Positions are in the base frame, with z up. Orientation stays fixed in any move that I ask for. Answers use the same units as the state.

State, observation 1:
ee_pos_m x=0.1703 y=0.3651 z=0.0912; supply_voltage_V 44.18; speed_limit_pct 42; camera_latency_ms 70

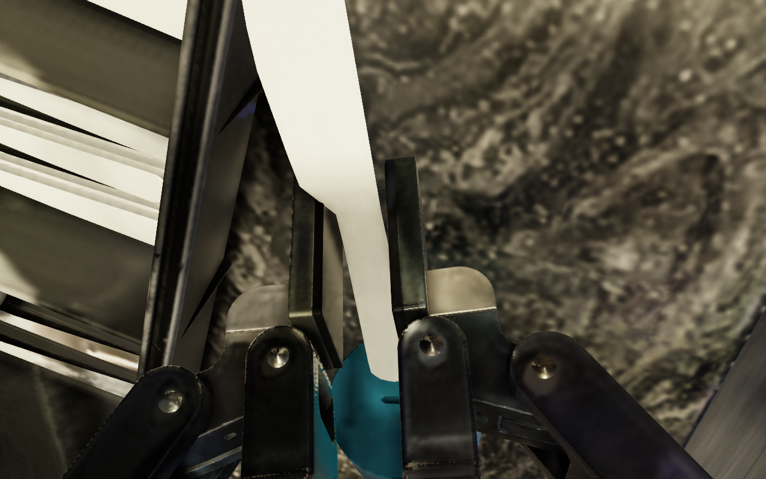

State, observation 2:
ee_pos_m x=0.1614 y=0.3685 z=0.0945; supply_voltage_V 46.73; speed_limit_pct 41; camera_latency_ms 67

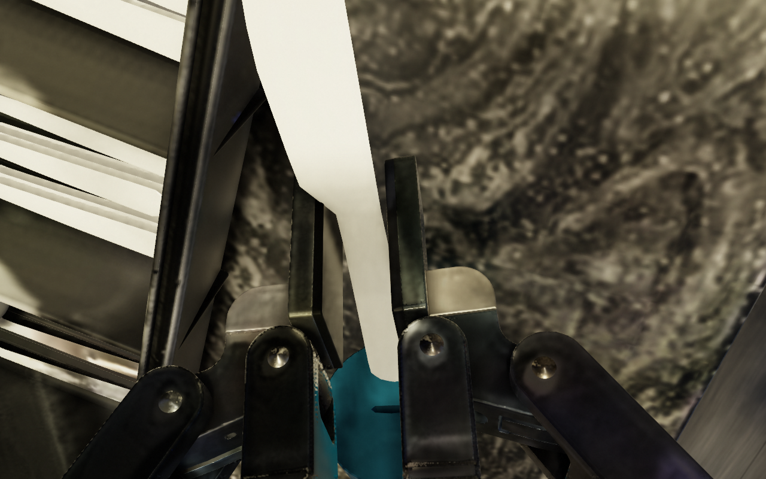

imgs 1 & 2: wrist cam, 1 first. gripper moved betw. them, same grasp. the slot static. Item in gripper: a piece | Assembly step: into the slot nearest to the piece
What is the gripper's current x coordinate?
0.1614

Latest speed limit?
41%
